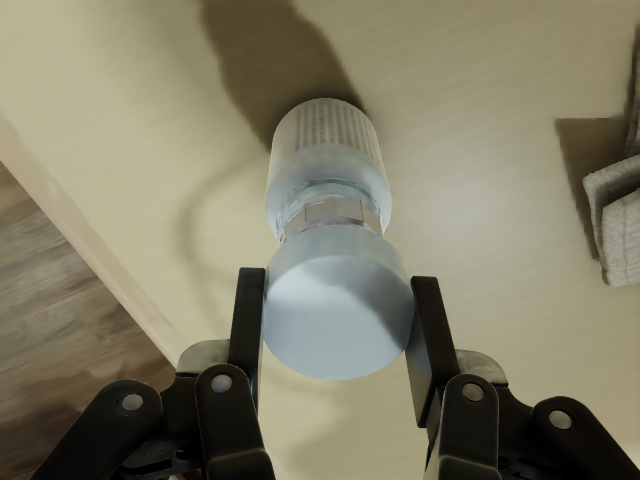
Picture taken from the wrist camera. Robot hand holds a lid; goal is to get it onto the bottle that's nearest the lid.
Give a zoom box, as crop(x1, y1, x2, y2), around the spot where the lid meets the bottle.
crop(160, 70, 450, 360)
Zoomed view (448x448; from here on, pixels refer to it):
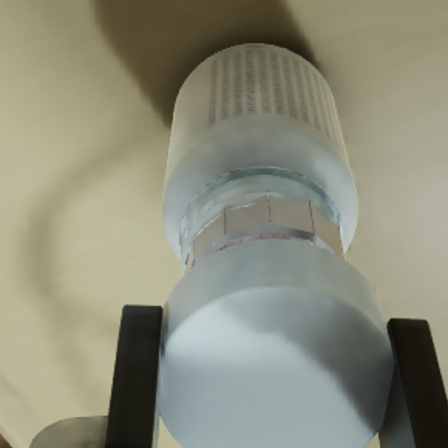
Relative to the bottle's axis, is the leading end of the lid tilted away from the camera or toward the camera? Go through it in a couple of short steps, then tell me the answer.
If it were straight, the lid would be seen about 38° from end-on
It's seen about 35° from end-on
Its back end leans 38 - 35 = 3° toward the camera, so its leading end points away from the camera
Final answer: away
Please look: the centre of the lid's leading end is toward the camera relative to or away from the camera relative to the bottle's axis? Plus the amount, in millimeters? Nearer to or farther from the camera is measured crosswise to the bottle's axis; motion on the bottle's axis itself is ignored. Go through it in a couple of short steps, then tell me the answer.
Leading end at [271, 337], bottle at [268, 296]
Gap along the axis ≈ 26.0 mm
Pushed straight on, it lands at [266, 263]
Its miss has a component of 32.8 px toward the camera
Scale that way ≈ 3.7 px/mm
Offset = 32.8 / 3.7 = 8.9 mm
Final answer: toward, 8.9 mm
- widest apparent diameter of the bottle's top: 170 px
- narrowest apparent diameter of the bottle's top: 137 px
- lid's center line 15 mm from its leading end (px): [275, 384]
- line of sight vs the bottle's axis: 36°
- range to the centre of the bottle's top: 20.4 cm
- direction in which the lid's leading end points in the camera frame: [-0.02, -0.50, 0.86]
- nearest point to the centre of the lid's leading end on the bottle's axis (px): [273, 371]
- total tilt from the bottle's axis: 3°
